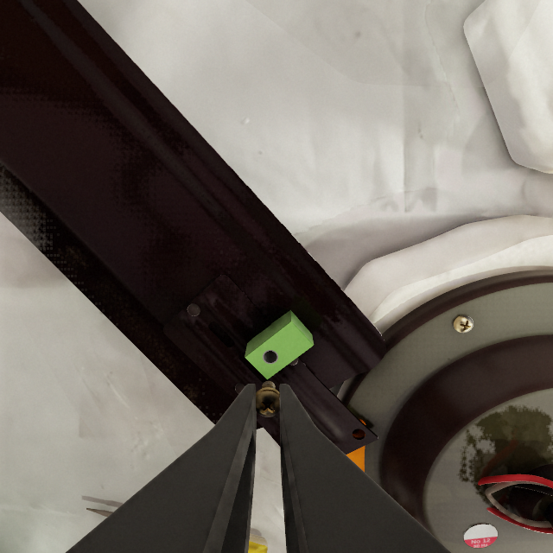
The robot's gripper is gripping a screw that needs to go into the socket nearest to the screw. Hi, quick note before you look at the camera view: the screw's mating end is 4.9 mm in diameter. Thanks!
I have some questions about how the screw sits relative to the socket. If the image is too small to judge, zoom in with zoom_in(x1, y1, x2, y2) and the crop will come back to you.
zoom_in(220, 330, 330, 440)
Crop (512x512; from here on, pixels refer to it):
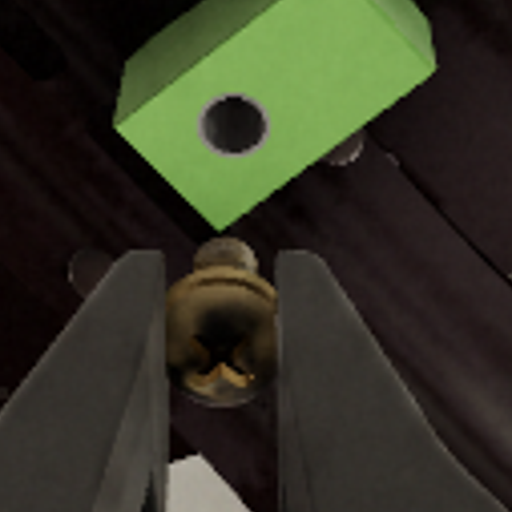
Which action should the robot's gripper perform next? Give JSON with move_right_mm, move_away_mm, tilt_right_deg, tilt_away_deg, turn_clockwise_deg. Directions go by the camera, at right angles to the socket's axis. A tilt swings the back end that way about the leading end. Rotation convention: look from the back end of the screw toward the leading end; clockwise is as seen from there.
{"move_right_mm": 0.0, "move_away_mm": -1.7, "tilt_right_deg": -1, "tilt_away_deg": 4, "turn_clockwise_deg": 0}
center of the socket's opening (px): (233, 125)
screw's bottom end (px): (225, 261)
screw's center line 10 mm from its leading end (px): (221, 336)
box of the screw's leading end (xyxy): [194, 233, 256, 289]
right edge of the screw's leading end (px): (256, 263)
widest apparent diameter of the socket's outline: 64 px
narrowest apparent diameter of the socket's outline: 55 px
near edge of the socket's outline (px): (235, 97)
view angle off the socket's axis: 31 degrees
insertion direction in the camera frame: [0.02, -0.30, 0.95]
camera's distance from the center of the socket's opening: 14.3 cm
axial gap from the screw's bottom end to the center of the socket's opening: 18 mm
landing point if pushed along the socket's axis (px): (232, 141)
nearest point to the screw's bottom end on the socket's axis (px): (226, 243)
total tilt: 5 degrees
